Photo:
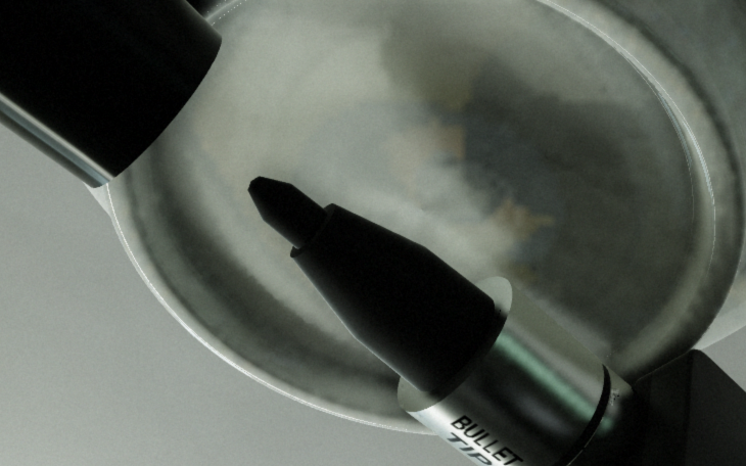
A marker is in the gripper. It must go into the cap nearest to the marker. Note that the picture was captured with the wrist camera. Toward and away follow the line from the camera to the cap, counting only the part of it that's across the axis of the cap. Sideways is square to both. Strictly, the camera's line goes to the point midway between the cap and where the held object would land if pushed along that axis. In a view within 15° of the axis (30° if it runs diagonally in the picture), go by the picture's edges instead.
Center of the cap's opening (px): [154, 109]
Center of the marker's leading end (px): [250, 181]
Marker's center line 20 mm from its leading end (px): [423, 318]
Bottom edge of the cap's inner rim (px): [97, 176]
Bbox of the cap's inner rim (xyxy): [97, 43, 213, 177]
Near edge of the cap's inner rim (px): [168, 120]
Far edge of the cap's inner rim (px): [142, 99]
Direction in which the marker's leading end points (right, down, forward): [-0.71, -0.58, -0.39]
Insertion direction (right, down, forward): [-0.66, -0.57, -0.49]
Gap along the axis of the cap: 10.6 mm
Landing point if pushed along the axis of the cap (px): [151, 98]
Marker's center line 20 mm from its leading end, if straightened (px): [413, 315]
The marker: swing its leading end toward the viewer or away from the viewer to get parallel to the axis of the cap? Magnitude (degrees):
Toward, 7°
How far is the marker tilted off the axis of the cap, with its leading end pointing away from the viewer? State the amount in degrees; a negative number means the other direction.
7
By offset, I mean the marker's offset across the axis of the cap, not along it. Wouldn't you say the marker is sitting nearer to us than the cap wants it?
No
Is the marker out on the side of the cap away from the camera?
Yes
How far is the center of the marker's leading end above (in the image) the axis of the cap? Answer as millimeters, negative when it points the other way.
0.5
